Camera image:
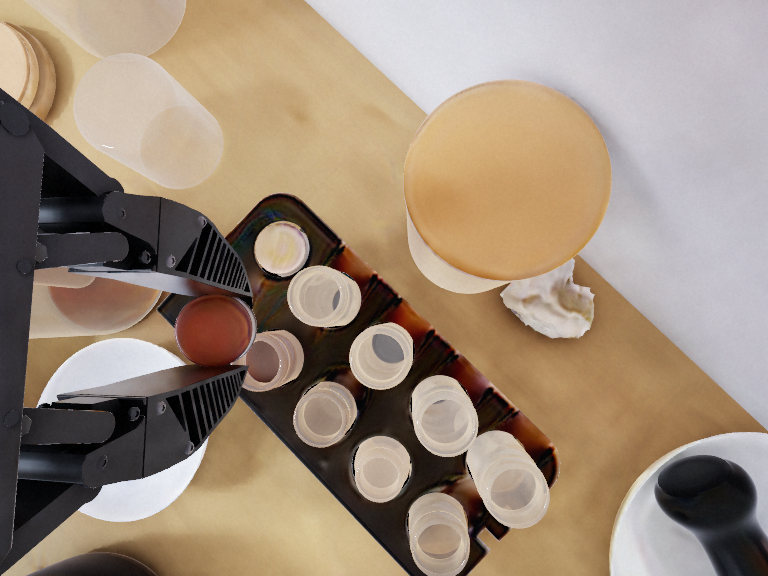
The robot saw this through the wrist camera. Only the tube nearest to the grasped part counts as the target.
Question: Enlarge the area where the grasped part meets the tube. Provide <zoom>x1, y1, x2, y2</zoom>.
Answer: <zoom>130, 190, 350, 410</zoom>
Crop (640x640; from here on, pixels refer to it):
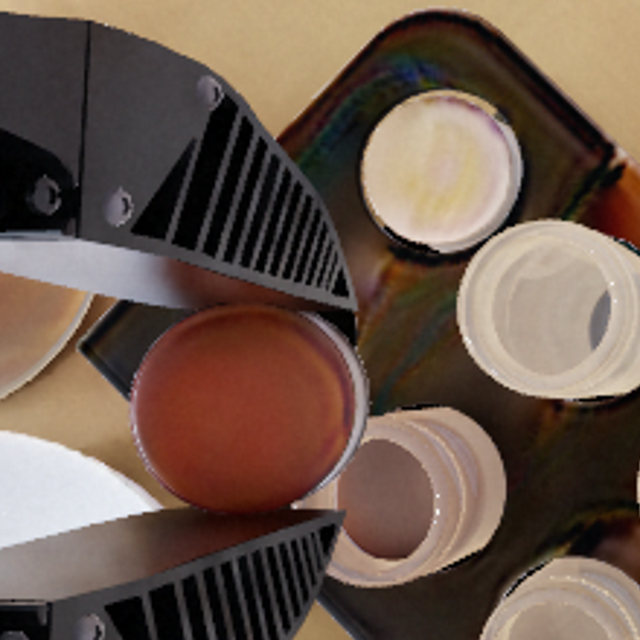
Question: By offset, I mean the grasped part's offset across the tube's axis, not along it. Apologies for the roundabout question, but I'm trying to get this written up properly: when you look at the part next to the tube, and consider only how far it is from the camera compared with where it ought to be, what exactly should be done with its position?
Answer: Move it closer to the camera
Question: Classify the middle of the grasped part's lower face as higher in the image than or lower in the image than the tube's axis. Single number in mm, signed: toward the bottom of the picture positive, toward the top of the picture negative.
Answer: -18
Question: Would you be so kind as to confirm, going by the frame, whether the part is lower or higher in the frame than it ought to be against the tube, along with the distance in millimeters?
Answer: Higher, 18 mm
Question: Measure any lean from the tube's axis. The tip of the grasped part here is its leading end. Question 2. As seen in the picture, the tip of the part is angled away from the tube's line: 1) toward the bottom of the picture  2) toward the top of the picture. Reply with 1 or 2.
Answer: 2
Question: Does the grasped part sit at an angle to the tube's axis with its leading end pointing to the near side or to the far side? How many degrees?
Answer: 15° to the far side
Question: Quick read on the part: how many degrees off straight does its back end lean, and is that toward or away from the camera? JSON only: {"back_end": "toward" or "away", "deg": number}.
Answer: {"back_end": "toward", "deg": 15}
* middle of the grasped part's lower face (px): [262, 404]
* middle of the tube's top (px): [367, 504]
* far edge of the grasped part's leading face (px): [152, 422]
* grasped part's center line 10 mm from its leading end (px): [250, 406]
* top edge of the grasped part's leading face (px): [248, 301]
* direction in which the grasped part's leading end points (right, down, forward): [-0.20, 0.06, 0.98]
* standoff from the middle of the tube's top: 15 mm
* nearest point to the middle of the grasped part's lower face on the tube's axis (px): [330, 515]
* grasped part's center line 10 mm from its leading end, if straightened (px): [230, 405]
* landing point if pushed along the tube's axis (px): [304, 401]
